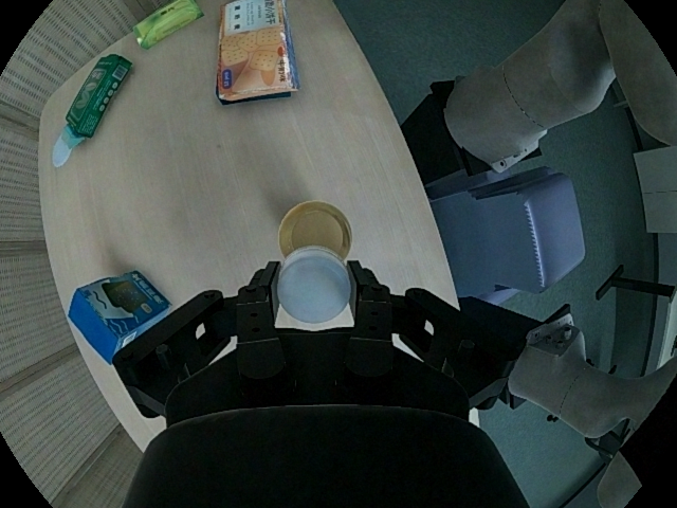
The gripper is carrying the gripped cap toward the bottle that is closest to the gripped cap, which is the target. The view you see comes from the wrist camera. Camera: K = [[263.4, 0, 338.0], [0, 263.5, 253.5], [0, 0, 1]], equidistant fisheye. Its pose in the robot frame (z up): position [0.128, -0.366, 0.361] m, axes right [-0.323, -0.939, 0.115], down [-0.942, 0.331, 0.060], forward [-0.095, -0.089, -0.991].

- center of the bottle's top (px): [317, 237]
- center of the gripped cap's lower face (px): [313, 278]
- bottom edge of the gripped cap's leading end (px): [314, 308]
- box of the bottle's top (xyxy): [291, 211, 342, 263]
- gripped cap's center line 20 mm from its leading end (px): [314, 293]
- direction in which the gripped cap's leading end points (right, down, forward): [-0.10, -0.30, 0.95]
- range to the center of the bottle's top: 17.9 cm
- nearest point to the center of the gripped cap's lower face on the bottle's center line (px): [318, 237]
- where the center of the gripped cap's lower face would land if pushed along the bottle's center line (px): [312, 273]

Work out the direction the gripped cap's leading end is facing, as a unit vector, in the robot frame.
[0.23, -0.09, -0.97]

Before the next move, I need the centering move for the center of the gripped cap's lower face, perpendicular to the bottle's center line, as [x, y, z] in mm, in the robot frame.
[22.0, -10.7, 0.0]

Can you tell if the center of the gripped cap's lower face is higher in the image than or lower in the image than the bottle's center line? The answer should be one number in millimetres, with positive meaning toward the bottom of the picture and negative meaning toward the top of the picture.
24.2

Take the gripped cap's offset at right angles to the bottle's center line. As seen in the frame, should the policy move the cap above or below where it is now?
Above

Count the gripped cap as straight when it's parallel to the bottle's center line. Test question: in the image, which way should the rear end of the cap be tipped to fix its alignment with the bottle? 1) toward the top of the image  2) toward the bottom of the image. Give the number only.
1

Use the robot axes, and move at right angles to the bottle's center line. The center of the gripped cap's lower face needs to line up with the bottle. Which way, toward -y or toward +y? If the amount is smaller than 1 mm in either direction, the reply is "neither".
-y
